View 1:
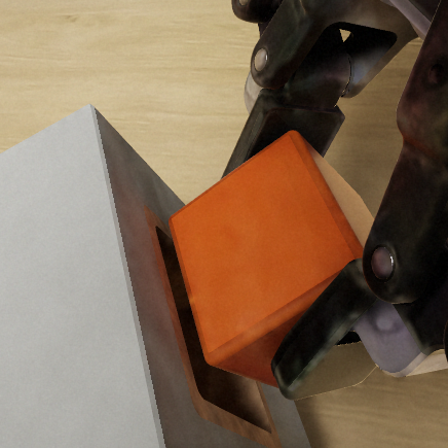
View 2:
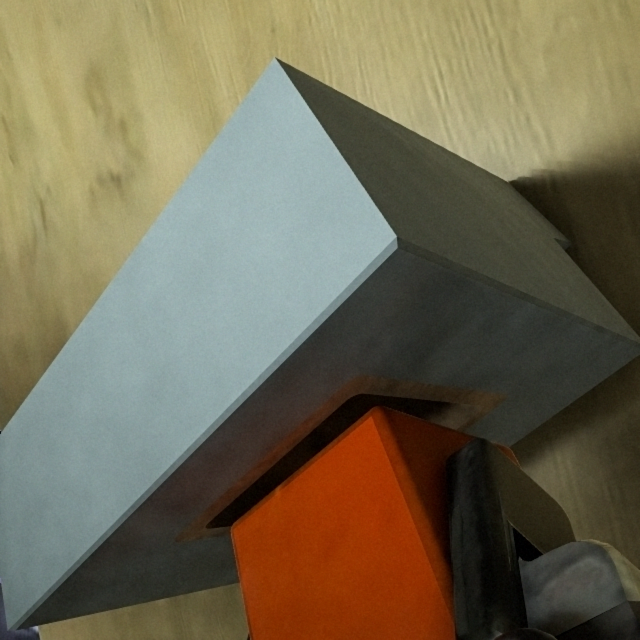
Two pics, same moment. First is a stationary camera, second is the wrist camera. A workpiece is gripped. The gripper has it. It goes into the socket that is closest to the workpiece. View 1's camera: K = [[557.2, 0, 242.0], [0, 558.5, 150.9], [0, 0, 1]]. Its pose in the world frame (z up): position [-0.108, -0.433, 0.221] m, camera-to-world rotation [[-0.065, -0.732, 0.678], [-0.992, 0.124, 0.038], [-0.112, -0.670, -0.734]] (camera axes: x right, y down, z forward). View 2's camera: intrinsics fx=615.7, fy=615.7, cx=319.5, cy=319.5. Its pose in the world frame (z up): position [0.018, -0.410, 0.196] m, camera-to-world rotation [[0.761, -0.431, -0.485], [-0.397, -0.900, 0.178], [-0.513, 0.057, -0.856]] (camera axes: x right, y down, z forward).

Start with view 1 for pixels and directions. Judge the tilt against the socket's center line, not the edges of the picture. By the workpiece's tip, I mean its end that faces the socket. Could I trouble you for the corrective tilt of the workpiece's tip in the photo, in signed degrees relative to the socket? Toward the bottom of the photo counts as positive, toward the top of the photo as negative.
-5°
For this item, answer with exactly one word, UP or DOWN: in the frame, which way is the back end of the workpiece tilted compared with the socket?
UP
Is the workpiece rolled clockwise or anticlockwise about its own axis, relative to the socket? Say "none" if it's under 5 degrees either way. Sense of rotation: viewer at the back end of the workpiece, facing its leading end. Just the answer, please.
none
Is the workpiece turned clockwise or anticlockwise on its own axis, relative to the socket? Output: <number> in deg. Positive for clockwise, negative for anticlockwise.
1
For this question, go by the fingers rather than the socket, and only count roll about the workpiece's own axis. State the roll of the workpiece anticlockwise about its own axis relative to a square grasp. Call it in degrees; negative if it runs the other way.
1
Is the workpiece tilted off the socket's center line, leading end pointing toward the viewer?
no
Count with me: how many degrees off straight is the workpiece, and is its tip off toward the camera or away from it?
10 degrees, away from the camera.
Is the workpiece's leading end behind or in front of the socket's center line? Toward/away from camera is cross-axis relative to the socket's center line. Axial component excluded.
behind
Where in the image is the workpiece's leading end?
[229, 308]
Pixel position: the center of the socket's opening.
[214, 330]
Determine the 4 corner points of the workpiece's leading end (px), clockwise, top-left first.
[163, 217], [248, 268], [295, 398], [202, 367]
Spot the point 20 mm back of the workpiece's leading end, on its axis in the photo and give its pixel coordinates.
[296, 266]
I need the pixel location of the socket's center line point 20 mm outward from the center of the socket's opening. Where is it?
[287, 293]
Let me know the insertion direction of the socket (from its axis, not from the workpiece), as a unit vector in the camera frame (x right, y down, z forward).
[-0.88, 0.47, 0.08]
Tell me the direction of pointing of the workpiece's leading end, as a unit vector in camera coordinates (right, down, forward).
[-0.79, 0.57, 0.23]
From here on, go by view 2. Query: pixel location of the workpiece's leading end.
[373, 482]
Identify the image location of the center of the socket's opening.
[351, 464]
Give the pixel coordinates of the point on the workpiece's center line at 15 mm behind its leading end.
[402, 560]
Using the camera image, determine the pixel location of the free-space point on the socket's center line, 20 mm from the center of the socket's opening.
[400, 564]
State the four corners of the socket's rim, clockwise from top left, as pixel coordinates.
[200, 529], [354, 392], [486, 406], [349, 511]
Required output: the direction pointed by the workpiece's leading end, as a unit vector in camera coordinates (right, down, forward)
[-0.27, -0.72, 0.65]
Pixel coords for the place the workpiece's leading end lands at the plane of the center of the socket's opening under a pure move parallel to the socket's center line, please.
[360, 455]
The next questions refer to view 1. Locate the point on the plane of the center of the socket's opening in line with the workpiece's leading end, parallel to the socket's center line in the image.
[210, 318]
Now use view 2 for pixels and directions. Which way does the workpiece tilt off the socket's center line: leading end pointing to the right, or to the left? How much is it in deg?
6 degrees right
